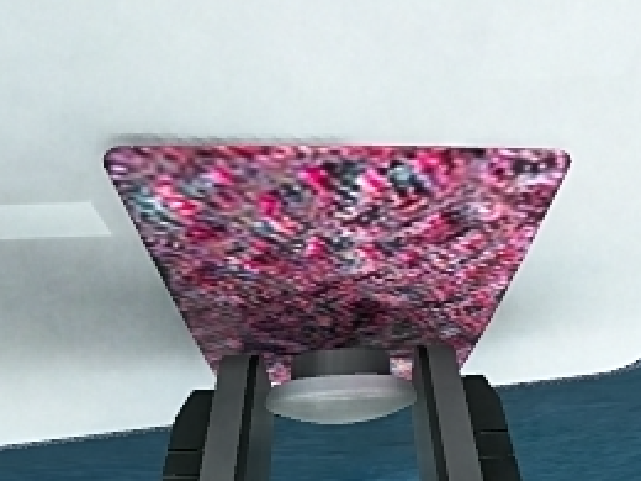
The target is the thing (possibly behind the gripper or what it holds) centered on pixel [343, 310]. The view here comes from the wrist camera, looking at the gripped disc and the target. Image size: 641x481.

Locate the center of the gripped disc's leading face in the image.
(340, 358)
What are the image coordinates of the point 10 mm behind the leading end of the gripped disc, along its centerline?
(342, 411)
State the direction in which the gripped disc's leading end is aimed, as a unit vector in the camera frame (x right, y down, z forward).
[-0.06, -0.93, 0.36]
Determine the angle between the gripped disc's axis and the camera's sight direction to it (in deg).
80
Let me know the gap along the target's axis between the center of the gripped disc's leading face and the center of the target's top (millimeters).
4.2
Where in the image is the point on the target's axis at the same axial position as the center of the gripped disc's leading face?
(344, 331)
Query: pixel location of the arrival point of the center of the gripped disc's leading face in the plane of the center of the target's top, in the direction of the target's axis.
(339, 338)
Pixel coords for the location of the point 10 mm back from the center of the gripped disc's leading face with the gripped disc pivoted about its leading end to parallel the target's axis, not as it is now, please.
(342, 409)
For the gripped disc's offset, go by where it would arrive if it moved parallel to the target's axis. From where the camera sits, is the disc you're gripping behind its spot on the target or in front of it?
Behind
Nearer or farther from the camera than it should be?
farther
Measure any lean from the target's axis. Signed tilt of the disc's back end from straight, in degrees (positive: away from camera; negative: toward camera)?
+12°
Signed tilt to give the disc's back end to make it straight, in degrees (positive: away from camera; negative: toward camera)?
-12°
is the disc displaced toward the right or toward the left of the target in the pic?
toward the left
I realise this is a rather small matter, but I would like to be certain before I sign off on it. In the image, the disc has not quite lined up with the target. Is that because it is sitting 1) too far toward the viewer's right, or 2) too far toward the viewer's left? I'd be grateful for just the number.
2
